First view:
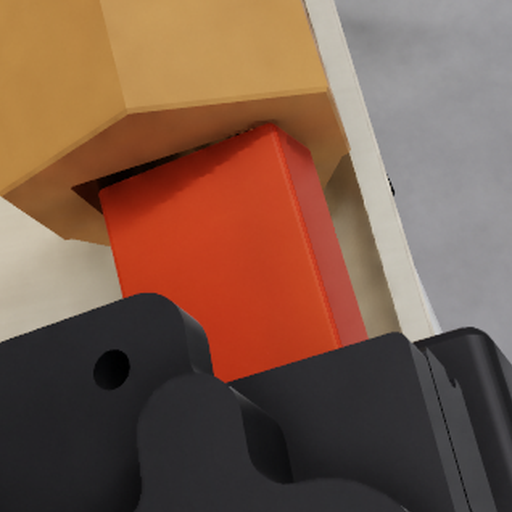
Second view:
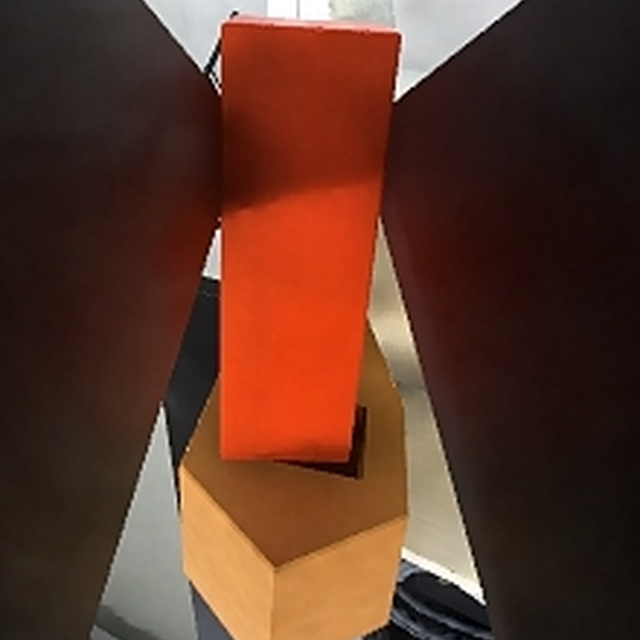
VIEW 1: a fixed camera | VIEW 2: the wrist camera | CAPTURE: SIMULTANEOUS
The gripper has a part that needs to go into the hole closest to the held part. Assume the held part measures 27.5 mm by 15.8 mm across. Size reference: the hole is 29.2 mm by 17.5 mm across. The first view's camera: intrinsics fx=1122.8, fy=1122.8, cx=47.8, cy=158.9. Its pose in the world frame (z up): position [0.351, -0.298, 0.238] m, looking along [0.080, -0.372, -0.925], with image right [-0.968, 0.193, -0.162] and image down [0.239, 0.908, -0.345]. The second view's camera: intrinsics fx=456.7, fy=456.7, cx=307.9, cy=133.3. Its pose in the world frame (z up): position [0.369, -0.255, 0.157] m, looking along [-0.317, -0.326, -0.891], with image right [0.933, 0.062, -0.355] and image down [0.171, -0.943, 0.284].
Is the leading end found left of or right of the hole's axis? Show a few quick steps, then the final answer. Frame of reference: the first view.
Leading end at (203,168), hole at (181,174)
Gap along the axis ≈ 0.6 mm
Pushed straight in, it lands at (202,164)
Its miss has a component of 23.0 px right
Scale that way ≈ 6.94 px/mm
Offset = 23.0 / 6.94 = 3.3 mm
Final answer: right
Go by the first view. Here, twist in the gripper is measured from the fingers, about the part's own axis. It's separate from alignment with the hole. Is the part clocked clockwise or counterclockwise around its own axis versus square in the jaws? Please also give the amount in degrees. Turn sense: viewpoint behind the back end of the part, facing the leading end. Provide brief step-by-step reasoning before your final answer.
Across its leading end, its midline runs from (121,200) to (292,133)
Square in the fingers, that would run from (120,200) to (292,133)
So it's rolled about 0°
Final answer: 0°
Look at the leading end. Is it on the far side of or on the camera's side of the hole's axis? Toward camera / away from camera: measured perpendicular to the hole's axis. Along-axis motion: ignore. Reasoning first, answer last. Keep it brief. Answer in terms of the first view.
The first view: leading end at (203,168), hole at (181,174)
The second view: leading end at (286,427), hole at (301,427)
Let g be the gap along the axis, d the offset away from the first view's camera, and s the offset to the right in the first view
s ≈ 3.3 mm
In the first view it looks -0.1 mm out along the axis: 0.94 g + 0.33 d = -0.1
In the second view it looks -0.3 mm out along the axis: 0.62 g + 0.76 d + 0.2 s = -0.3
Solving: g = 0.5 mm, d = -1.6 mm
Final answer: camera's side
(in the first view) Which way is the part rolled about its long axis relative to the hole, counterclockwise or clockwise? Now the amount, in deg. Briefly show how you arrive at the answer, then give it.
Across its leading end, its midline runs from (121,200) to (292,133)
Matched to the hole, that would run from (114,196) to (296,138)
So it's rolled about 11° counterclockwise
Final answer: counterclockwise, 11°
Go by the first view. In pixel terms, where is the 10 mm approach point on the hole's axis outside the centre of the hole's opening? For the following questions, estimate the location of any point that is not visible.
(197,238)
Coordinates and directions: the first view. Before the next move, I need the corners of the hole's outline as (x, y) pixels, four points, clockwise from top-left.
(68,187), (267,123), (288,161), (106,217)
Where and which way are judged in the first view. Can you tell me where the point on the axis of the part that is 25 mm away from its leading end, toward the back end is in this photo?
(249,335)
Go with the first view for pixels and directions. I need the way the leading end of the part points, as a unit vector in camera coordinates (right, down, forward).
[-0.20, -0.91, 0.36]
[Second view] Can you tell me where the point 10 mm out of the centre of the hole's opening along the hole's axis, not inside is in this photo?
(304,395)
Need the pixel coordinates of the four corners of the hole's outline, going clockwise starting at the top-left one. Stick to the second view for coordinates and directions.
(251,384), (367,406), (363,480), (228,451)
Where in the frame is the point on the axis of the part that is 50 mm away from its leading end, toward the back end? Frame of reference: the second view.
(297,236)
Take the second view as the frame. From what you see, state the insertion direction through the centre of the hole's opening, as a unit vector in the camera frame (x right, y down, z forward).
[-0.06, 0.94, 0.33]
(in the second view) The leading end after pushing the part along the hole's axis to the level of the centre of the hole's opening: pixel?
(285,429)
